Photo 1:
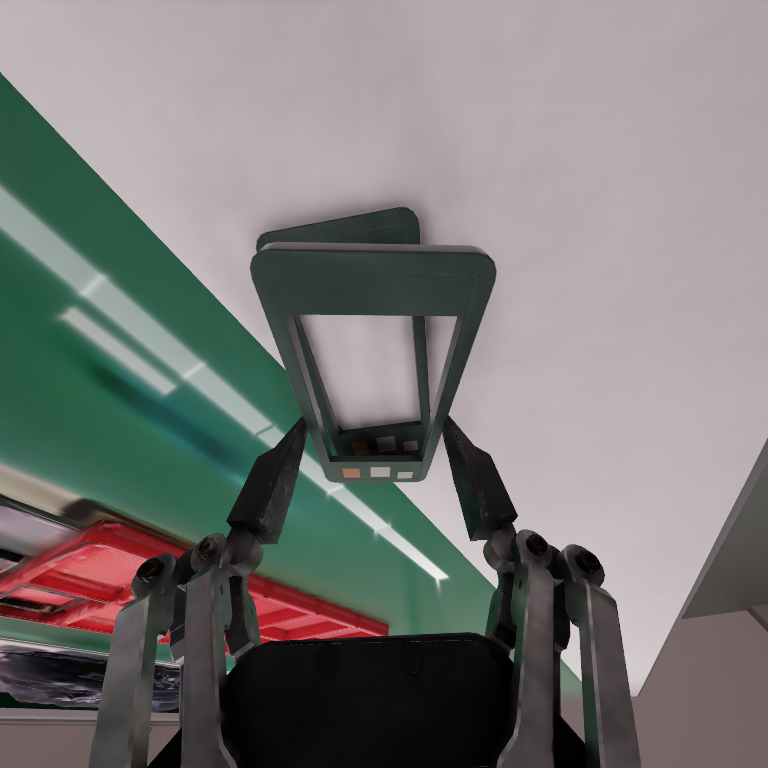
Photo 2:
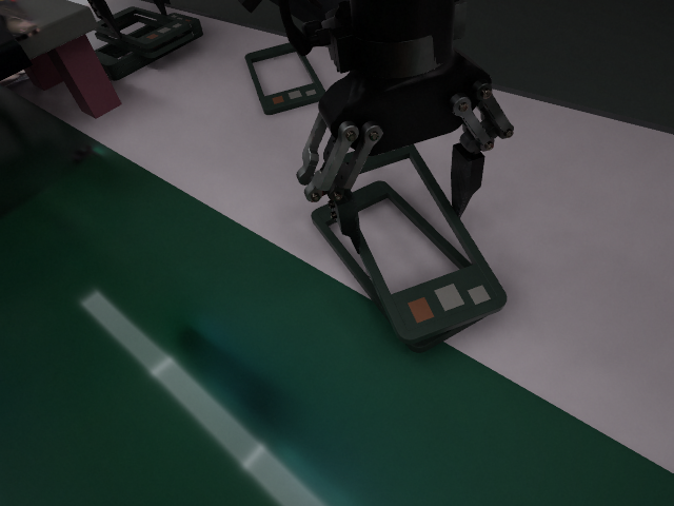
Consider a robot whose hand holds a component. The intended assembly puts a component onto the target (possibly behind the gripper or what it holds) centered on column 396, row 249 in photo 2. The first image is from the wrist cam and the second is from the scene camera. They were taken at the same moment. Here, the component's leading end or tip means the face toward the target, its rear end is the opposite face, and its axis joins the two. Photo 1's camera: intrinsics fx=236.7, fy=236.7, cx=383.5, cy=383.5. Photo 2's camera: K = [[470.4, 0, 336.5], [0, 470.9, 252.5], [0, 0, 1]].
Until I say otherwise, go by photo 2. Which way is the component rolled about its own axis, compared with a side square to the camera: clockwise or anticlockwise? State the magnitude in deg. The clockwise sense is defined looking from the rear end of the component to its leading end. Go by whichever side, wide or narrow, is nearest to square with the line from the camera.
27.7° anticlockwise

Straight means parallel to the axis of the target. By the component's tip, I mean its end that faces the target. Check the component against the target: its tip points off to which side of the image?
Left

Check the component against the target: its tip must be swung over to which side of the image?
Right

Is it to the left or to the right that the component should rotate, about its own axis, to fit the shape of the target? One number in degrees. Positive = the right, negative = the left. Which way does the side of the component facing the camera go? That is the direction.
9.7

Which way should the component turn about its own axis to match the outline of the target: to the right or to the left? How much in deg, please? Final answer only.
9.7° right

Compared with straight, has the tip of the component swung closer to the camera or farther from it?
farther

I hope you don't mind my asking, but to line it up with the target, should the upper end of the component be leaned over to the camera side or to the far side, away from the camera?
Far side

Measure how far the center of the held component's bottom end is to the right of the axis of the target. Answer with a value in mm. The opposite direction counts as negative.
7.3

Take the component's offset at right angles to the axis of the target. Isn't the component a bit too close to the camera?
Yes
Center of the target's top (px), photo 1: (367,376)
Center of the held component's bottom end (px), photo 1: (376,410)
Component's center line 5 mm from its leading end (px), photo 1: (375,417)
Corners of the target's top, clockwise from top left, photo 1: (247,234), (419,201), (433,454), (340,466)
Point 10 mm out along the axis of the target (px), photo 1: (366,385)
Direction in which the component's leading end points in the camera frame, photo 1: [-0.01, -0.71, 0.70]
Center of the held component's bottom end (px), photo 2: (404,229)
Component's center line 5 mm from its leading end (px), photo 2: (405,225)
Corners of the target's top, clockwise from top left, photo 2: (307,211), (382,177), (509,298), (415,351)
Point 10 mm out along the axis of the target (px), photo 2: (395,240)
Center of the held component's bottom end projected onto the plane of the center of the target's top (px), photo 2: (405,252)
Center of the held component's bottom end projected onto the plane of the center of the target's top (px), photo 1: (376,384)
